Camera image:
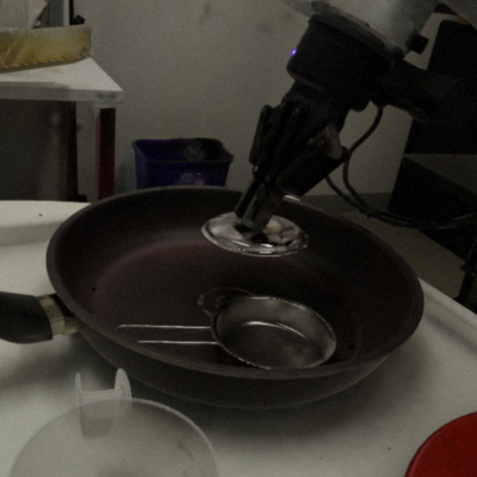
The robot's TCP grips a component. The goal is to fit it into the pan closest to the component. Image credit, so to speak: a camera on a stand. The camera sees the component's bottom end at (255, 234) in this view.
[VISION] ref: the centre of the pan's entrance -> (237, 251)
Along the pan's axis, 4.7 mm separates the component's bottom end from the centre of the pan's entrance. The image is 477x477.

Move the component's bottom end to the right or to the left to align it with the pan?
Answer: left

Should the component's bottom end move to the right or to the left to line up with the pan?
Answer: left

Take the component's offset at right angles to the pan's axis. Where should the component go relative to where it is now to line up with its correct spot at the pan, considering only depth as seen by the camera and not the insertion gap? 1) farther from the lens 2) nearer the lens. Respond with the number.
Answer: 2

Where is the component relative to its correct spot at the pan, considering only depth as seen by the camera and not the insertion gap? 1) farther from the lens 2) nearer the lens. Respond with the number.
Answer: 1

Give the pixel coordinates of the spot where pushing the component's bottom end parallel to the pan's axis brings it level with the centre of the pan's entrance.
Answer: (254, 238)

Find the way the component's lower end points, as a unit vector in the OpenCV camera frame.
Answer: [-0.08, 0.92, 0.38]

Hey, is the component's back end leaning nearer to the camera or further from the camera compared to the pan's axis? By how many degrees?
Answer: further, 4 deg

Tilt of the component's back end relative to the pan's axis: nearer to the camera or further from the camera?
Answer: further

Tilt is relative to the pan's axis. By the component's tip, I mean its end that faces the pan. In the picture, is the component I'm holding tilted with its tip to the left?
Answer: No
